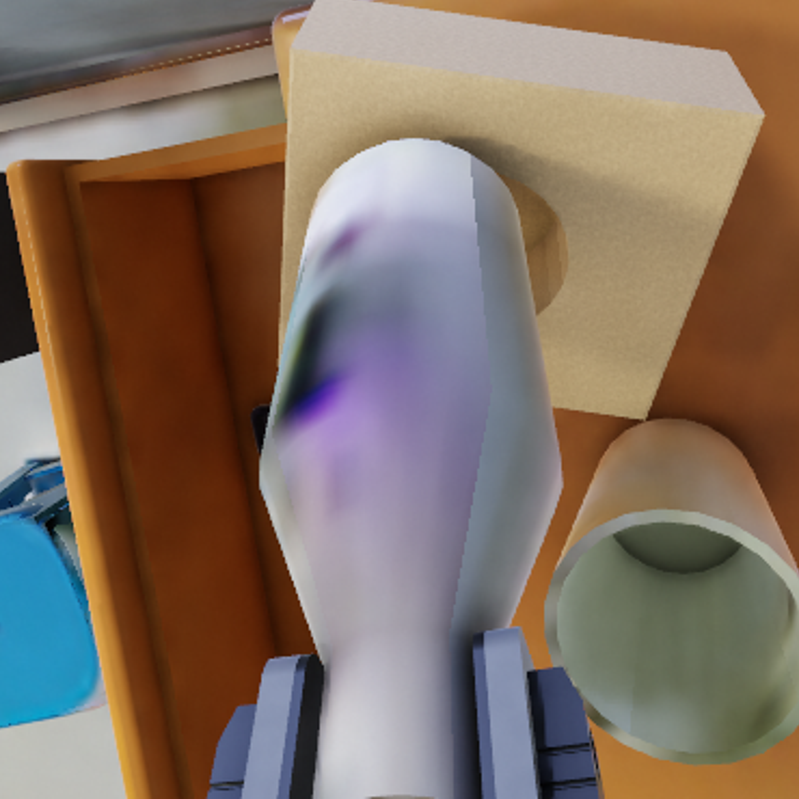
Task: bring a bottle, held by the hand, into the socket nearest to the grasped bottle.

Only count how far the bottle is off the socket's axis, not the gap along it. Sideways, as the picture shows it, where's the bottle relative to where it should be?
Too far left
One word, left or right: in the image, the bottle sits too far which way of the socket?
left
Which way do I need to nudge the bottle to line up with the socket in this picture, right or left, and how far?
Right, 14.9 mm
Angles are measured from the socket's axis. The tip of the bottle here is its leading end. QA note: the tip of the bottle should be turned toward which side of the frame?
Right
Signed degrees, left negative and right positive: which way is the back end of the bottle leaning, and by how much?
+3.9°
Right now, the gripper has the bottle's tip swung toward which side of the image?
Left
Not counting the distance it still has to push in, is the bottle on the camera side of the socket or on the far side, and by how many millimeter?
On the camera side, 15.3 mm.
